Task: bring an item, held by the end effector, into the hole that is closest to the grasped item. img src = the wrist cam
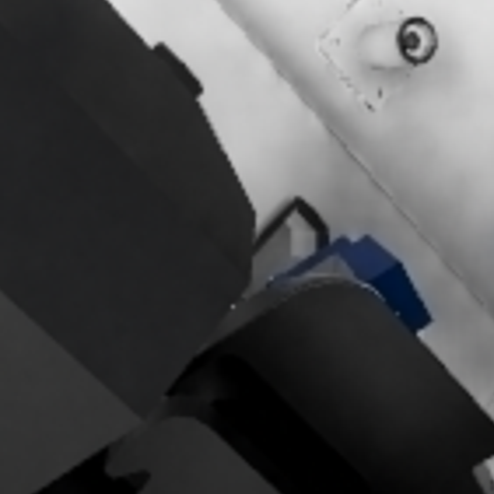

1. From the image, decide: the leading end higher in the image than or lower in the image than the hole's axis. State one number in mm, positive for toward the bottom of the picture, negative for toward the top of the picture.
1.3
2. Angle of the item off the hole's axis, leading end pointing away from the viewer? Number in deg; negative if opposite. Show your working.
Leading end at [314, 278]
10 mm back along its center line: [332, 295]
If it were straight, that would be at [341, 283]
The difference has a component of 6.3 px toward the viewer
At about 5.18 px/mm, that's 6.3 / 5.18 = 1.2 mm
Its back end leans asin(1.2 / 10) = 7° that way, so its leading end points away from the viewer
=> 7
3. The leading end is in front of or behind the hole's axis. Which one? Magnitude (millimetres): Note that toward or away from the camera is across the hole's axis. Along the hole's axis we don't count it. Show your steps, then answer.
Leading end at [314, 278], hole at [281, 264]
Gap along the axis ≈ 6.1 mm
Pushed straight in, it lands at [299, 275]
Its miss has a component of 19.8 px away from the viewer
Scale that way ≈ 4.99 px/mm
Offset = 19.8 / 4.99 = 4.0 mm
=> behind, 4.0 mm
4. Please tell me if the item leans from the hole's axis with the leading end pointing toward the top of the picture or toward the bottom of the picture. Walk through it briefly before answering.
Leading end at [314, 278]
10 mm back along its center line: [332, 295]
If it were straight, that would be at [341, 283]
The difference has a component of 14.3 px toward the bottom of the picture
At about 5.91 px/mm, that's 14.3 / 5.91 = 2.4 mm
Its back end leans asin(2.4 / 10) = 14° that way, so its leading end points toward the top of the picture
=> up
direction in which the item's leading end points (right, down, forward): [-0.33, -0.30, 0.90]
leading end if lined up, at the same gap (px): [296, 267]
